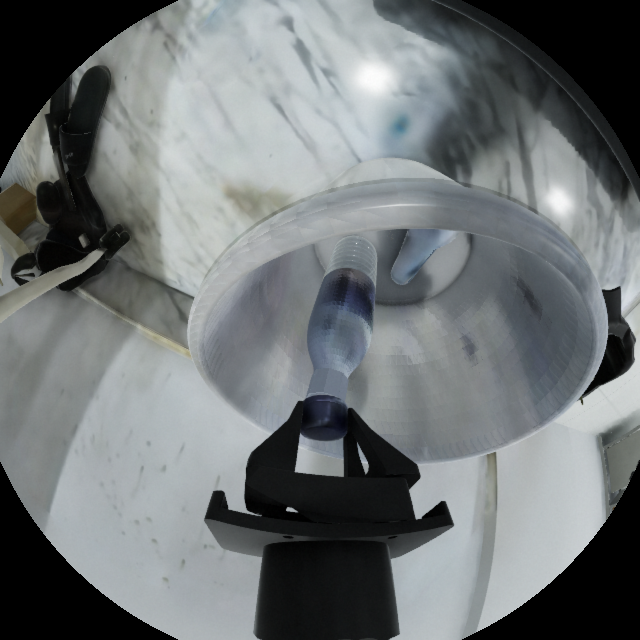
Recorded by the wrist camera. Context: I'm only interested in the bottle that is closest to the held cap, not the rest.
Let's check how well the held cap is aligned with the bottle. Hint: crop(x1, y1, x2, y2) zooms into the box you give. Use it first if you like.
crop(290, 360, 390, 460)
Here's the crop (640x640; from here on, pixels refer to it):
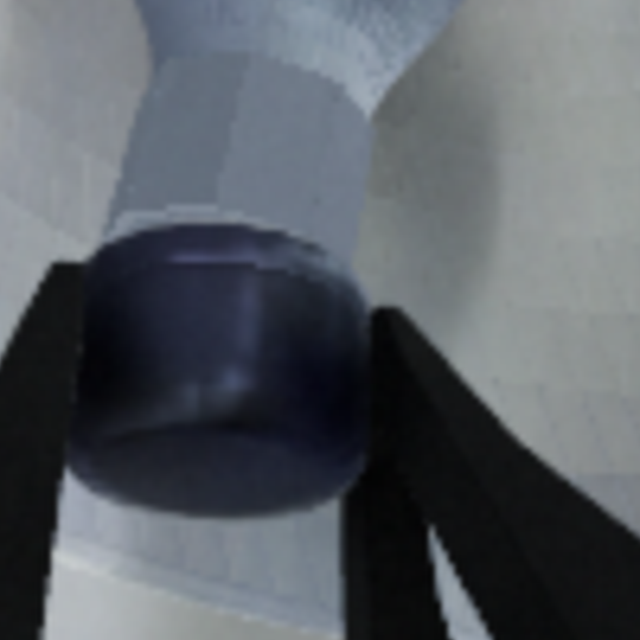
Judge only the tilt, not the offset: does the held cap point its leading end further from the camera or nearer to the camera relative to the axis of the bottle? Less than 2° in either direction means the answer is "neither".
Further
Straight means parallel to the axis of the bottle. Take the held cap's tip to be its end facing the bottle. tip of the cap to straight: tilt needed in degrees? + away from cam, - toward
-7°
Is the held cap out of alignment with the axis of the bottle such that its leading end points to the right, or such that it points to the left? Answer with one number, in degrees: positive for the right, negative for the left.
-8
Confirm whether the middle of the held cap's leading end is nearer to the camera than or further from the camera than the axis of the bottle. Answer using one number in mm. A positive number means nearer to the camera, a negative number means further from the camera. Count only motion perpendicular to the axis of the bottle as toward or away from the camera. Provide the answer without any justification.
0
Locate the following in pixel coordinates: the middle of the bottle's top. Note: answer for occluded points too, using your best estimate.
[223, 263]
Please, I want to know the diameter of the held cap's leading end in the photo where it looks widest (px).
287 px
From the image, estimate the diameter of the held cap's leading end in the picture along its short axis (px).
140 px
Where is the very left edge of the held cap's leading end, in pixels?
[75, 273]
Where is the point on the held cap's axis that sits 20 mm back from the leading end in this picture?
[210, 443]
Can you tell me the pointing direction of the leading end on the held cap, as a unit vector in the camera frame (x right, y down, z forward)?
[0.06, -0.64, 0.77]
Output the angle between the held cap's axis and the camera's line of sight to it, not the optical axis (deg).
60°
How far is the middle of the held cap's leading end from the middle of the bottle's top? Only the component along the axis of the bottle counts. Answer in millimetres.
3 mm
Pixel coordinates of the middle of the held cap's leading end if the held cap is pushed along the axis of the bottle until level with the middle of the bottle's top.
[225, 264]
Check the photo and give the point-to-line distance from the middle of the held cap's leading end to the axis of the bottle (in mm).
0 mm
